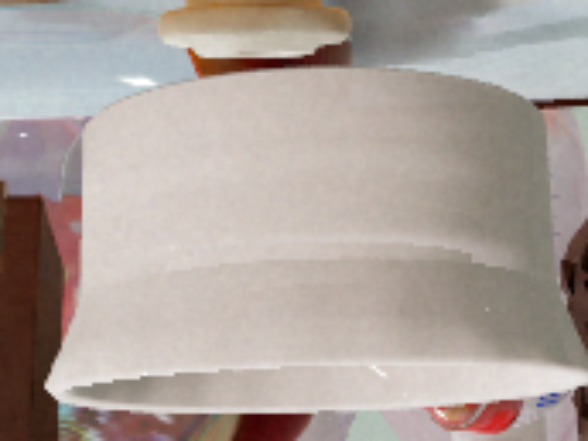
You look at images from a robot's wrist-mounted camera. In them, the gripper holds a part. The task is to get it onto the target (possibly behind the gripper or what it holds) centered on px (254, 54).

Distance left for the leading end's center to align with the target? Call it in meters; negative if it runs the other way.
0.0053

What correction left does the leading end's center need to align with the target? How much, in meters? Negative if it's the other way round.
0.0053

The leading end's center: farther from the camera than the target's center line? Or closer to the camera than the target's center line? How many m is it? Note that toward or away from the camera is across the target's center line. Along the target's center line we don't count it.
Hard to tell from this view: probably between 0.0020 m closer and 0.0160 m farther. A closer look or another angle would help.

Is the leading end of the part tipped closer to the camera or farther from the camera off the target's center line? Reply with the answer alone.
Farther

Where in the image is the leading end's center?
(315, 134)

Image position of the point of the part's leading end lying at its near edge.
(318, 65)

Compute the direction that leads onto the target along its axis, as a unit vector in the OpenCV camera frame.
[-0.02, -1.00, 0.01]

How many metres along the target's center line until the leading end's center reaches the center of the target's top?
0.0072 m

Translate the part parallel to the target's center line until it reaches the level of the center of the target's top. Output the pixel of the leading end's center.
(313, 55)

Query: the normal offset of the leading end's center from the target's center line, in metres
0.0056
